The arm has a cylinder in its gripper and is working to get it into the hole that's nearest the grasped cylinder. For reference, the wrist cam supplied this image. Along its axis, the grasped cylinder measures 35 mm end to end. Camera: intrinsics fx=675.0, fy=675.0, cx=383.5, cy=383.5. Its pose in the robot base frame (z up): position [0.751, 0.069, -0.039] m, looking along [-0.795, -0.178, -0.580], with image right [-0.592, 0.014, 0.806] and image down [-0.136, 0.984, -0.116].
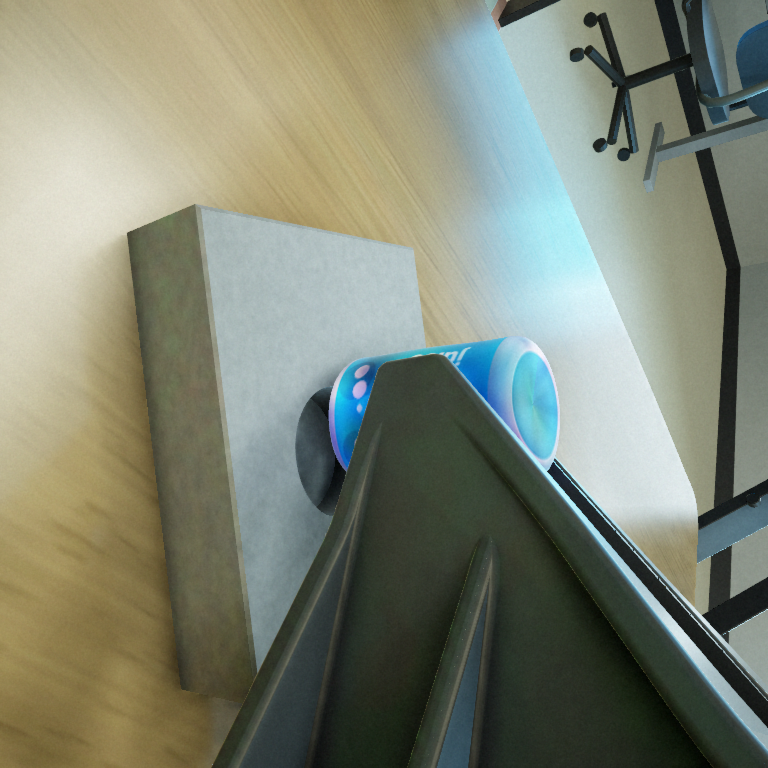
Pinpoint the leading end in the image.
[358, 421]
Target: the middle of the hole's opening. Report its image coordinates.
[339, 450]
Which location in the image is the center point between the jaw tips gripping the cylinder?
[449, 386]
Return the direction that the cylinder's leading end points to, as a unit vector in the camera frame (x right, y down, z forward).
[-0.80, 0.10, 0.59]
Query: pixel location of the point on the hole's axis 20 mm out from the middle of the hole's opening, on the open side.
[432, 443]
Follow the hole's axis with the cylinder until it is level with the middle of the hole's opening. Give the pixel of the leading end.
[344, 422]
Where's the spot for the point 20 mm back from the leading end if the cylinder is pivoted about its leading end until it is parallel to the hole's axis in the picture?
[453, 410]
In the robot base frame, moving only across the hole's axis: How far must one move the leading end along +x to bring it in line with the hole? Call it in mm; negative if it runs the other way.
1.6
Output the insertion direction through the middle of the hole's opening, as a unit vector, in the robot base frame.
[0.00, 0.00, -1.00]
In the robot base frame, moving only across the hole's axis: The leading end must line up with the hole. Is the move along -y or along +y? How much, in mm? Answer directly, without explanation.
5.3 mm +y
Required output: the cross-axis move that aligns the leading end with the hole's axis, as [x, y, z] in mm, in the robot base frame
[1.6, 5.3, 0.0]
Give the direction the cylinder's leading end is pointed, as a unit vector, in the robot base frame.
[0.00, -0.02, -1.00]
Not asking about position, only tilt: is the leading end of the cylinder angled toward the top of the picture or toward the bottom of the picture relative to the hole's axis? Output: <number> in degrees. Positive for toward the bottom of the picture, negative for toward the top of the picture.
-1
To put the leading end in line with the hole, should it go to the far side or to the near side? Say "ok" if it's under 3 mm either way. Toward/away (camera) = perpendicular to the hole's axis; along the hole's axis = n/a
ok
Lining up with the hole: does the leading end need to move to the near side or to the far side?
near side
